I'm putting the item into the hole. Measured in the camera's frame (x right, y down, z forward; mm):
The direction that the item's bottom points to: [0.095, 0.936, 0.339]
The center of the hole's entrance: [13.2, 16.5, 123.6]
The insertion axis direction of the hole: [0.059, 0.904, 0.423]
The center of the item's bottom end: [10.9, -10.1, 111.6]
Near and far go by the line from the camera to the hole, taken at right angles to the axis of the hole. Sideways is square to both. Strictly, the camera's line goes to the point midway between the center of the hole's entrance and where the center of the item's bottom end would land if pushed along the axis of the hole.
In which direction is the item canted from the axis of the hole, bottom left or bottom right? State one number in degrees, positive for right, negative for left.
2
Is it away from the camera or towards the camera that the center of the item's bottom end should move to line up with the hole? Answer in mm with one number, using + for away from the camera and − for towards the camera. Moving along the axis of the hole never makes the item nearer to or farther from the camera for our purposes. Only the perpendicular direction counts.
-0.3
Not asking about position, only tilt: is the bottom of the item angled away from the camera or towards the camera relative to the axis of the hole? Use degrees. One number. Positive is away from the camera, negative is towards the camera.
-5
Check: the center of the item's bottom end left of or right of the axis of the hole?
Left
